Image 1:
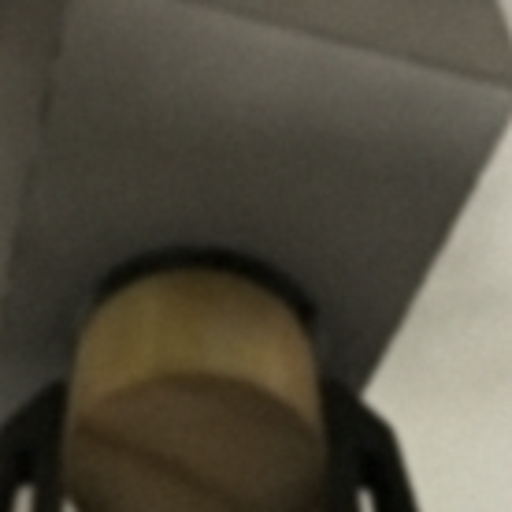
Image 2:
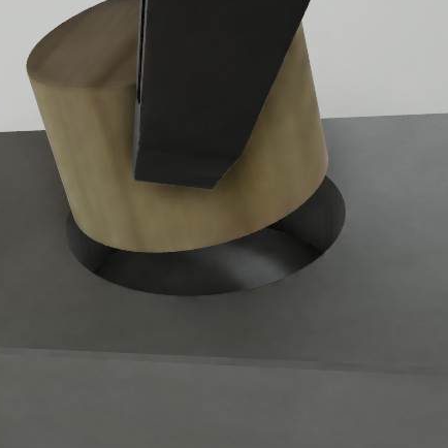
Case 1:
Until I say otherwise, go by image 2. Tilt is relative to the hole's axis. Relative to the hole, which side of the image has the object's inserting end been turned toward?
Right

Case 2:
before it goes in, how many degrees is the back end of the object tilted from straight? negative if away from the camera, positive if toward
-3°
